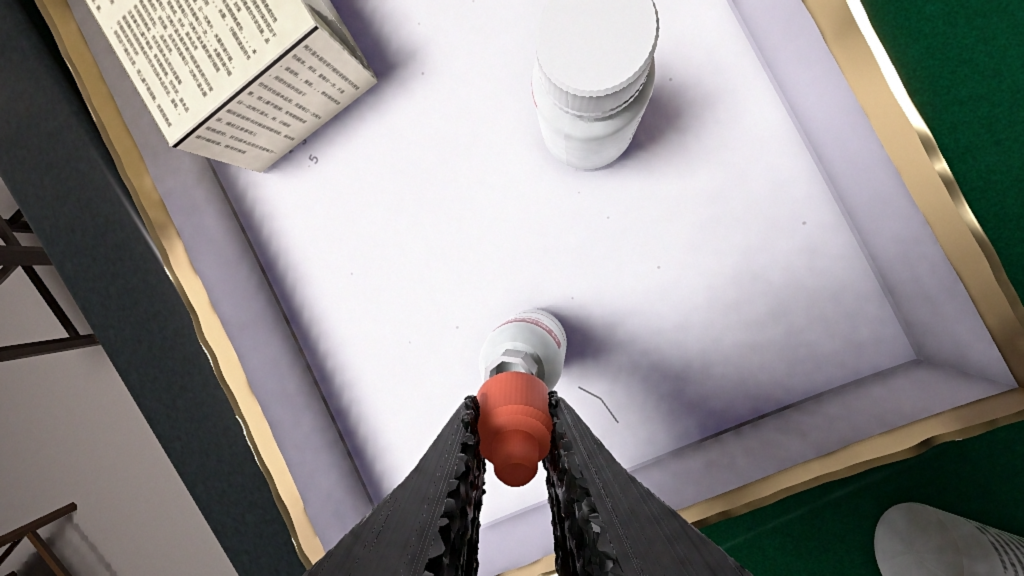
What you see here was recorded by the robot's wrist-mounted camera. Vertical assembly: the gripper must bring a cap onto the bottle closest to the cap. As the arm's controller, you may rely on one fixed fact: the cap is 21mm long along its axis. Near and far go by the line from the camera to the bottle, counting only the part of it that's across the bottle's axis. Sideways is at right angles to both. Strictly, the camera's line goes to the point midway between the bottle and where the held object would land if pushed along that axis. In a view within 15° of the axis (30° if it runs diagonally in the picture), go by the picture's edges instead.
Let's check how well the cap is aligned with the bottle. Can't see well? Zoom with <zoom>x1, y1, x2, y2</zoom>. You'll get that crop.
<zoom>400, 290, 620, 510</zoom>
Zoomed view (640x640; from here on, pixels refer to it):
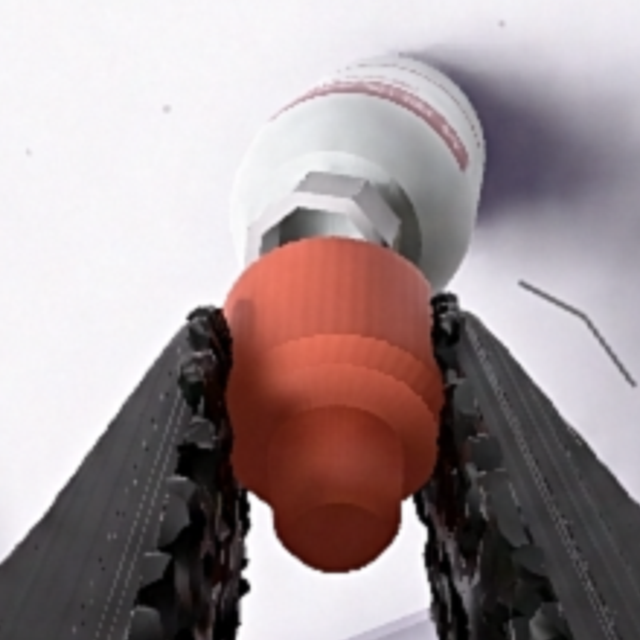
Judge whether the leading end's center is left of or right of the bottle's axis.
Right
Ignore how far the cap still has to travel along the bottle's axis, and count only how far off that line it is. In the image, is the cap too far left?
No
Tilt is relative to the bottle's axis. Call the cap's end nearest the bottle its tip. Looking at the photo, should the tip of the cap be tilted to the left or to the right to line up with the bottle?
To the right.
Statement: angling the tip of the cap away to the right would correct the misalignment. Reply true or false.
true
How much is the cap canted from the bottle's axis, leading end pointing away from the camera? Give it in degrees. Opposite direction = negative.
-14
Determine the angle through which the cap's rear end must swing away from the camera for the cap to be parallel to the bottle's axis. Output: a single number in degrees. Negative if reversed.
-14
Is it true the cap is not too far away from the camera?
No
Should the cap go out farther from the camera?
No
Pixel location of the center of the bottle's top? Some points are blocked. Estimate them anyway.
[315, 267]
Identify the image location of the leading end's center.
[330, 328]
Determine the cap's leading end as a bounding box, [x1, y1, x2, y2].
[217, 234, 443, 415]
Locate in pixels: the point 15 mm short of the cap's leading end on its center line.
[335, 467]
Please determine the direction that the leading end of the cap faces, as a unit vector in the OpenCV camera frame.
[-0.02, -0.40, 0.92]
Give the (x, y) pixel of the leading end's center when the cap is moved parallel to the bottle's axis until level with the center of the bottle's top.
[345, 294]
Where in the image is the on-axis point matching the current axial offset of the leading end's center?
[298, 298]
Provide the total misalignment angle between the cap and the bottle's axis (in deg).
22
